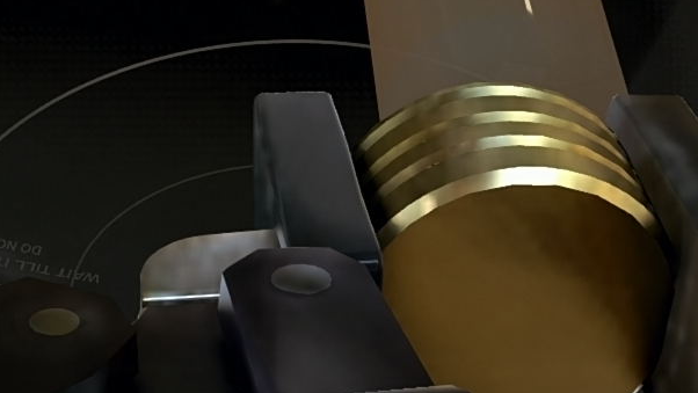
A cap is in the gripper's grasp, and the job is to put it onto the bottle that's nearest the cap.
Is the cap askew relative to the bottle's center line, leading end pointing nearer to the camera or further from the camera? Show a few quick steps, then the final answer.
If it were straight, the cap would be seen about 48° from end-on
It's seen about 35° from end-on
Its rear end leans 48 - 35 = 13° nearer to the camera, so its leading end points further from the camera
Final answer: further

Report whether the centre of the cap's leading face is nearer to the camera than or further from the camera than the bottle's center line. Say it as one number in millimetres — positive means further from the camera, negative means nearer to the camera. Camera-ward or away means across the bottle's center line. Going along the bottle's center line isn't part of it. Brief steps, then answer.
Leading end at [479, 221], bottle at [506, 132]
Gap along the axis ≈ 9.1 mm
Pushed straight on, it lands at [467, 156]
Its miss has a component of 15.4 px further from the camera
Scale that way ≈ 7.04 px/mm
Offset = 15.4 / 7.04 = 2.2 mm
Final answer: 2.2

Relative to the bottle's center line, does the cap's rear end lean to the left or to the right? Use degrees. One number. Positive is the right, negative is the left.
4

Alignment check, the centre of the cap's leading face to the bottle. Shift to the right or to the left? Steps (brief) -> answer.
Leading end at [479, 221], bottle at [506, 132]
Gap along the axis ≈ 9.1 mm
Pushed straight on, it lands at [467, 156]
Its miss has a component of 42.8 px to the left
Scale that way ≈ 10.05 px/mm
Offset = 42.8 / 10.05 = 4.3 mm
Final answer: right

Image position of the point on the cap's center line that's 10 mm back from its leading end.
[498, 280]

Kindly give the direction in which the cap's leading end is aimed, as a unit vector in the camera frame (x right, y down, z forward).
[-0.07, -0.51, 0.86]

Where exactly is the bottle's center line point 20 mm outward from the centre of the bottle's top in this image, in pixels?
[538, 284]

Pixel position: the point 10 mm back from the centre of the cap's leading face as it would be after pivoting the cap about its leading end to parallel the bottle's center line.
[494, 300]
